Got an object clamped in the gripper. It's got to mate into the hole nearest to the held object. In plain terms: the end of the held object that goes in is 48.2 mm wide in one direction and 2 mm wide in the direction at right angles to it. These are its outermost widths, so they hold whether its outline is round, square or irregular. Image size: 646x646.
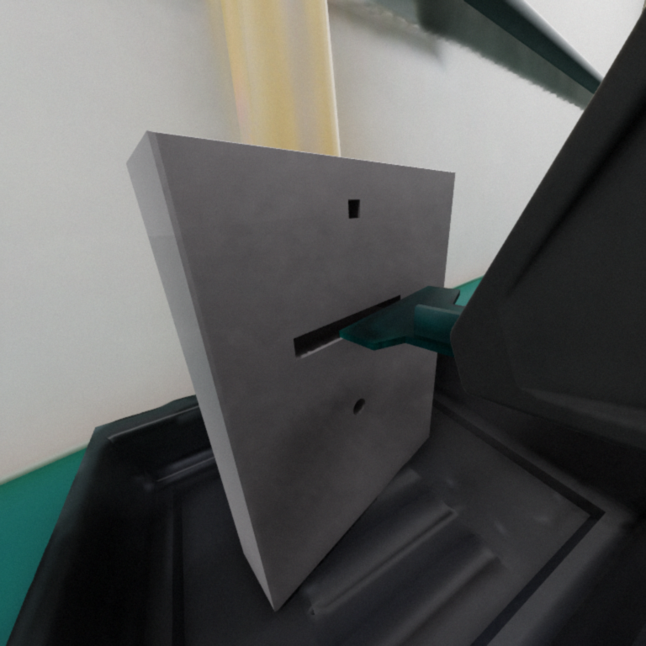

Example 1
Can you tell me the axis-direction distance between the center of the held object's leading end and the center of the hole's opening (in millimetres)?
8

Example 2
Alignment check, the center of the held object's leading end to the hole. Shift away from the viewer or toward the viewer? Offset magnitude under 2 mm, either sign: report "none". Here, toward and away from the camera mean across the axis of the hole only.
Toward

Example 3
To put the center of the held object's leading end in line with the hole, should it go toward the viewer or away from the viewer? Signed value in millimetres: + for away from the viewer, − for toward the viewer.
-3

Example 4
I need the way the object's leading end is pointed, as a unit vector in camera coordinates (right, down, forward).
[-0.68, -0.24, 0.69]

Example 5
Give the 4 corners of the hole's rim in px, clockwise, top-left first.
[293, 338], [400, 294], [400, 311], [296, 361]

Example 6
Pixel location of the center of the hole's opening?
[357, 322]

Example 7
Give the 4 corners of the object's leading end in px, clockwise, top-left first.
[339, 330], [424, 285], [424, 290], [339, 337]

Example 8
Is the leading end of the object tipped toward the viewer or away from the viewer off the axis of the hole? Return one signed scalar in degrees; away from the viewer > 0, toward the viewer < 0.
-1

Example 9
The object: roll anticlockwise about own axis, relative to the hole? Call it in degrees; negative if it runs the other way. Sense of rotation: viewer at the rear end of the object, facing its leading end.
3

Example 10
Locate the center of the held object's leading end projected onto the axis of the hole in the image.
[377, 328]

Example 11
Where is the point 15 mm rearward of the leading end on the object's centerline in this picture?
[433, 317]

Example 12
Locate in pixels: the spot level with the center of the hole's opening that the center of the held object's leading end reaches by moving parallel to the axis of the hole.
[368, 302]

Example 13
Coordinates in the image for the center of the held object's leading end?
[389, 307]
